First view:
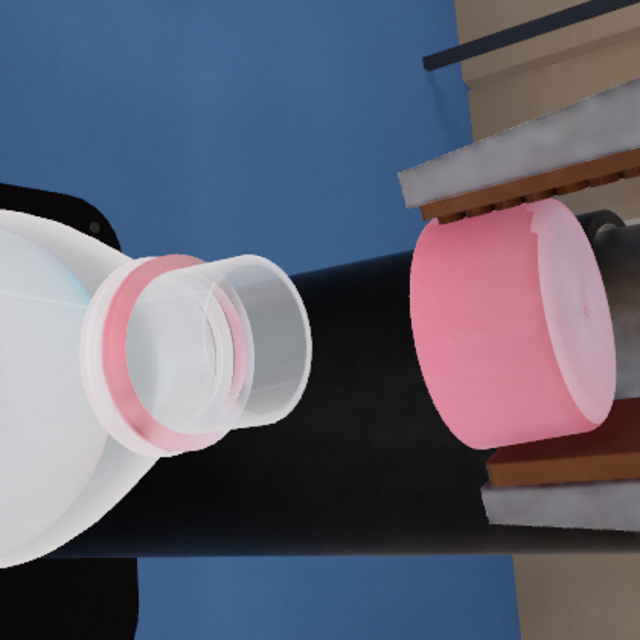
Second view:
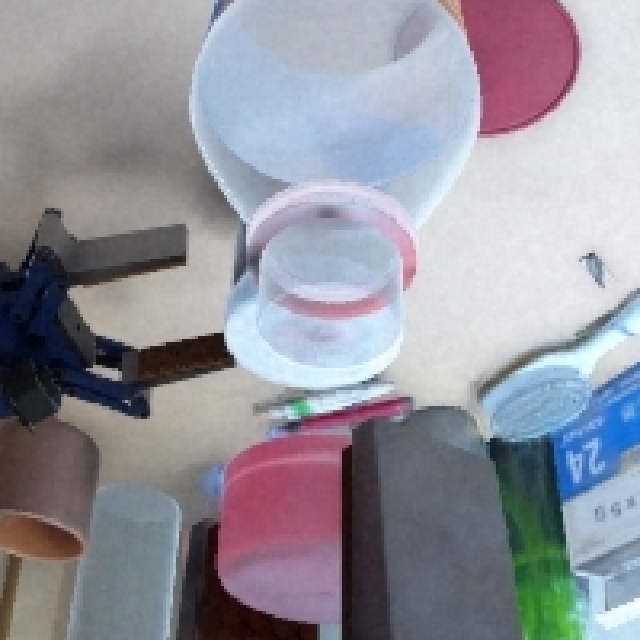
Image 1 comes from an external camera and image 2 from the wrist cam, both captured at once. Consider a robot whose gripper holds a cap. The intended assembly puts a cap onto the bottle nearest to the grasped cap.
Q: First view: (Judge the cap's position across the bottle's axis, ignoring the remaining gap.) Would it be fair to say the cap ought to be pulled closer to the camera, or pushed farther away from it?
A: pulled

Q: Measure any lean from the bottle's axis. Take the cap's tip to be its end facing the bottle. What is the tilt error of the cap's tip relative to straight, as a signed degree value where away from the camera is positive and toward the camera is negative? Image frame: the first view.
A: -2°

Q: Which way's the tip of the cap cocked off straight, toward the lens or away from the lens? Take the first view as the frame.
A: Toward

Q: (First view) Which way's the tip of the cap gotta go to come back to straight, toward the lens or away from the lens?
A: Away

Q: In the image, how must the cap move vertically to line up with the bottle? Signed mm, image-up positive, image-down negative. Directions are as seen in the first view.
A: +3.5 mm

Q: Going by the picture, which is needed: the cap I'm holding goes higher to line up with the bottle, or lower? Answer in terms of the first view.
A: higher

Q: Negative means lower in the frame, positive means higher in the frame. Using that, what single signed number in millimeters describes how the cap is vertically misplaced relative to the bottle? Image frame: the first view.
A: -3.5 mm
